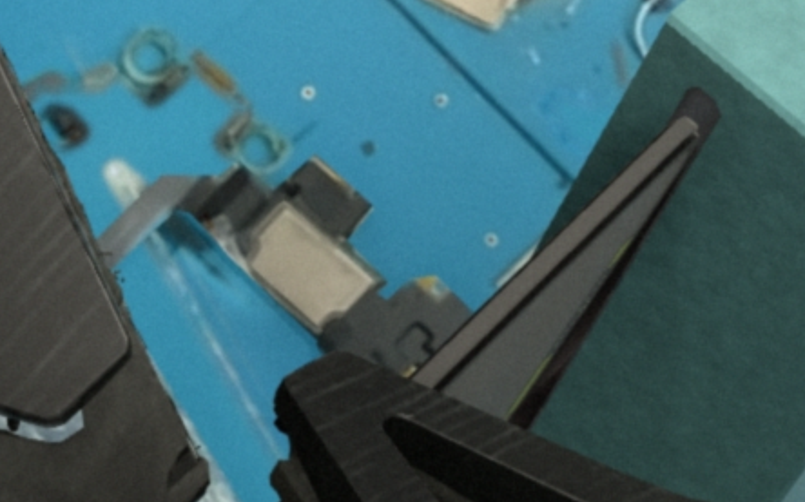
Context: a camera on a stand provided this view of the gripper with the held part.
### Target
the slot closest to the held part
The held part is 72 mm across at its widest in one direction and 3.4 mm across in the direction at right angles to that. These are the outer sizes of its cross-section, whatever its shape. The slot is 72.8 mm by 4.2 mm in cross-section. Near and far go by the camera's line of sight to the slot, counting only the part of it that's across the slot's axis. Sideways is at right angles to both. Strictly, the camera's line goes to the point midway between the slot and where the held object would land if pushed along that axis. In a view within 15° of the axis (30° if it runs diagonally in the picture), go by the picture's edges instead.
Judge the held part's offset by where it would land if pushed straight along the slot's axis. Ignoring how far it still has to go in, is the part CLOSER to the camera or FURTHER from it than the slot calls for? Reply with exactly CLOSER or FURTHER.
CLOSER
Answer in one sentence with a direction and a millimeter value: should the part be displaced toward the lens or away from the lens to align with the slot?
It should be displaced 8.1 mm away from the lens.
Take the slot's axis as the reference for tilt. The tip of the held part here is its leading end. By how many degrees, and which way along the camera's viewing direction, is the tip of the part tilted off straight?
15° away from the camera
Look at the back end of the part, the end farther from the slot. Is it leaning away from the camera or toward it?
Toward it
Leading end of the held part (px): [573, 303]
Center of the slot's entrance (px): [585, 302]
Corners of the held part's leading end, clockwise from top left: [683, 117], [706, 134], [470, 477], [449, 460]
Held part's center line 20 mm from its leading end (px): [502, 375]
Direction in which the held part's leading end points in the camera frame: [0.40, -0.38, 0.83]
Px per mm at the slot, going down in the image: 8.1
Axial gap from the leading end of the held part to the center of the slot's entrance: 7.9 mm
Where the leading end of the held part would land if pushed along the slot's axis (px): [610, 268]
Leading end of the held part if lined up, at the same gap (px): [548, 336]
